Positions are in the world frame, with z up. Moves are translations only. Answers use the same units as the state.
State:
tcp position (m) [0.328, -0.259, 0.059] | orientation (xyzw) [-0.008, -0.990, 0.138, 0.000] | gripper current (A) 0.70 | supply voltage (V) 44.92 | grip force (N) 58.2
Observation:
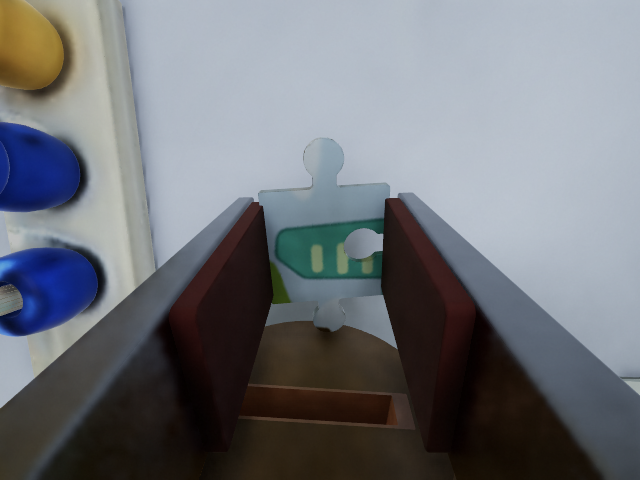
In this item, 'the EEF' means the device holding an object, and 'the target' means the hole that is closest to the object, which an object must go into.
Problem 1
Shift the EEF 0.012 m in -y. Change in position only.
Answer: [0.000, -0.012, 0.000]
